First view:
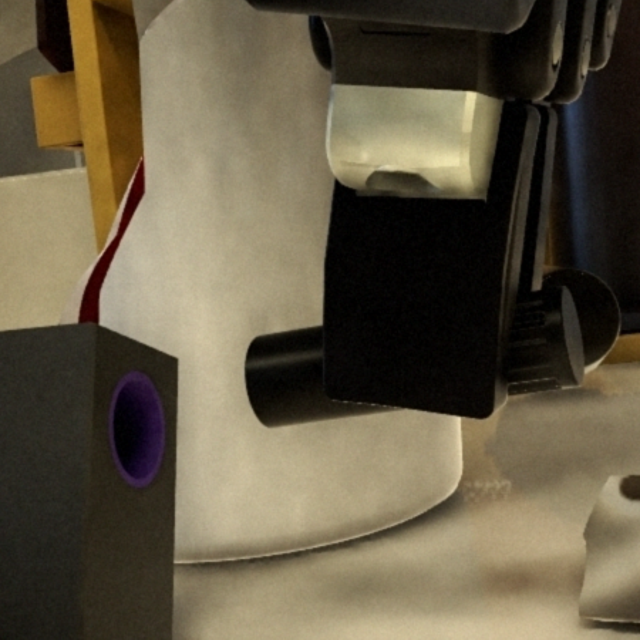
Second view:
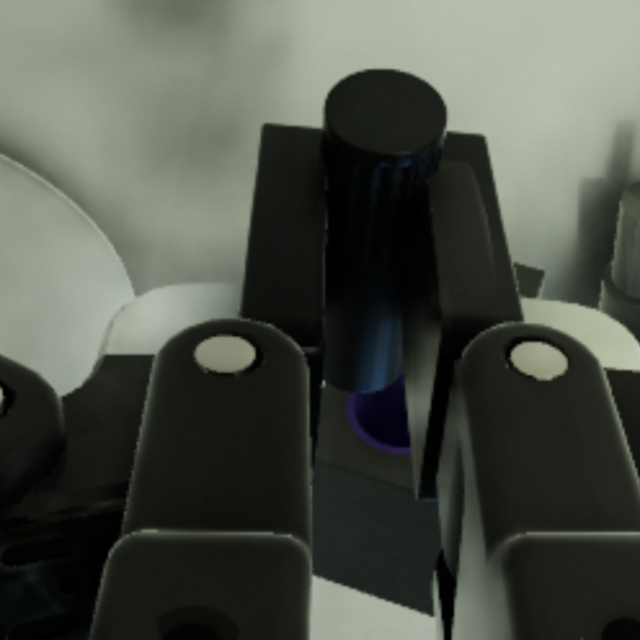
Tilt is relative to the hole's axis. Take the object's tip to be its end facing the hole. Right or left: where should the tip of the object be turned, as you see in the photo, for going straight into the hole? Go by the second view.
right
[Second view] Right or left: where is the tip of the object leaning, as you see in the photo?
left
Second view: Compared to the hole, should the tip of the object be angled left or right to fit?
Right.
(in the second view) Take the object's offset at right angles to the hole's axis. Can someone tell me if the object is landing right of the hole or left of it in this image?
It's landing left of it.
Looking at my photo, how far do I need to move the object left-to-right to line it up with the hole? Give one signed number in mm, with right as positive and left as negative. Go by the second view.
+6.1 mm
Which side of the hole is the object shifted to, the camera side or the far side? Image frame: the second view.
The camera side, 4.1 mm.
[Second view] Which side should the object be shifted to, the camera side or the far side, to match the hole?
The far side, 4.1 mm.
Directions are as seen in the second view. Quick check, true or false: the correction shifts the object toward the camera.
False
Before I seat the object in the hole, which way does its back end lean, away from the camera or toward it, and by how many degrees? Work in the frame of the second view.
Toward the camera, by 4 degrees.
